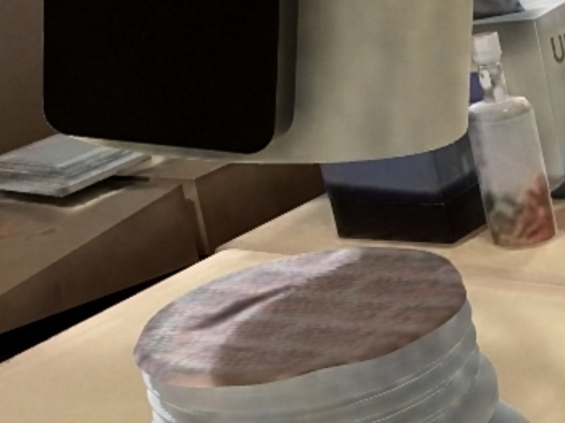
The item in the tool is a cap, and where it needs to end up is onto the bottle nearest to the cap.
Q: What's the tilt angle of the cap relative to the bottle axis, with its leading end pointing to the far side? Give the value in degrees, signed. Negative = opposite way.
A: -1.1
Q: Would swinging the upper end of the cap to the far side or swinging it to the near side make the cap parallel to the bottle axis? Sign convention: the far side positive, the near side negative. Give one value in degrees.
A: -1.1
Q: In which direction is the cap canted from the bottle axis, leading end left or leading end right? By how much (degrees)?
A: 13.9° left
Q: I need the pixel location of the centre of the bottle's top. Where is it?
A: (300, 307)
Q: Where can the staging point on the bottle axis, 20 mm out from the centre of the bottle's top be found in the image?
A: (260, 131)
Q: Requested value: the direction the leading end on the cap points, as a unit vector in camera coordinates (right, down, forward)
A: [-0.02, 0.98, 0.18]
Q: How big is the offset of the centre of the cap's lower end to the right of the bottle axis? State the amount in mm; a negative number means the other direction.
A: -0.4
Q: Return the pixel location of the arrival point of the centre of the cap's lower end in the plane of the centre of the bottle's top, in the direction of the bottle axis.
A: (296, 308)
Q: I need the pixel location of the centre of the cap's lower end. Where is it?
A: (253, 118)
